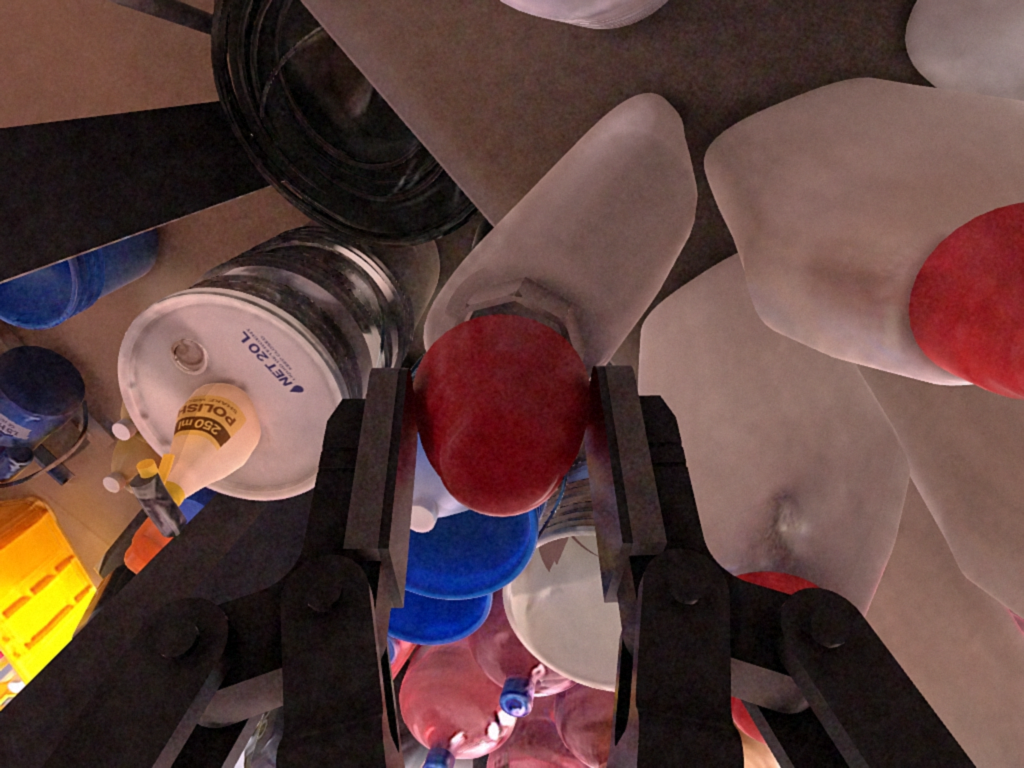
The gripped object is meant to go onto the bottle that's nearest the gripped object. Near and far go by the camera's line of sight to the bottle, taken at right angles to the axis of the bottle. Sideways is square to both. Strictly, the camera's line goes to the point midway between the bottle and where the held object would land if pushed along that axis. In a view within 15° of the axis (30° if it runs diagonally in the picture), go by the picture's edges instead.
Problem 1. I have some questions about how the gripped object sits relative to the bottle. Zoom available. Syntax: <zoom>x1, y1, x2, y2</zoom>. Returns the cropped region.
<zoom>320, 230, 630, 540</zoom>
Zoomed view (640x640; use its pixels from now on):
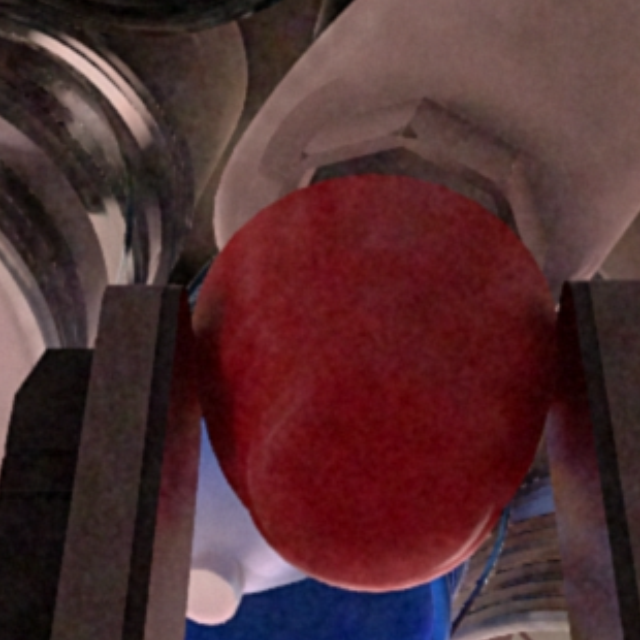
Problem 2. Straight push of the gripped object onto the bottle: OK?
No. Swing the gripped object's back end 9° left and 9° to the far side, pivoting on its leading end. Shift the gripped object 2.0 mm left and 4.4 mm to the near side. Then push it straight on.
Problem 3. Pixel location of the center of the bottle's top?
[390, 268]
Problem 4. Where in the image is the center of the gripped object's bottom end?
[375, 349]
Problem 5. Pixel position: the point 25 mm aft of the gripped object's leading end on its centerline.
[375, 468]
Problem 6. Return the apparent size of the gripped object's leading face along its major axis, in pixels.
367 px
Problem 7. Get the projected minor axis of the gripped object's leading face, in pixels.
339 px
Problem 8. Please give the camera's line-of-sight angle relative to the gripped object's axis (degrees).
22°
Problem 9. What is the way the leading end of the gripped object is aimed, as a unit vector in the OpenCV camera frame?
[-0.01, -0.36, 0.93]
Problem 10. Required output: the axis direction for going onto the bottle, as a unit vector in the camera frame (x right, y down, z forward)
[0.19, -0.43, 0.88]
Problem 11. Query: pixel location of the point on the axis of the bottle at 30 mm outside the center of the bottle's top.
[317, 416]
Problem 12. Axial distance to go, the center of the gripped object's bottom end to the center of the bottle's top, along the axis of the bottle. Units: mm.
8.2 mm
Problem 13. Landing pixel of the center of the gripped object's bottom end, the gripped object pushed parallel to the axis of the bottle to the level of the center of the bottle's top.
[392, 312]
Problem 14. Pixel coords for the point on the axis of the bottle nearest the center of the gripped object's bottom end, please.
[373, 303]
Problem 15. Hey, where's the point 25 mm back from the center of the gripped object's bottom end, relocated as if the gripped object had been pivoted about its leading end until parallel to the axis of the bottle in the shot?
[311, 489]
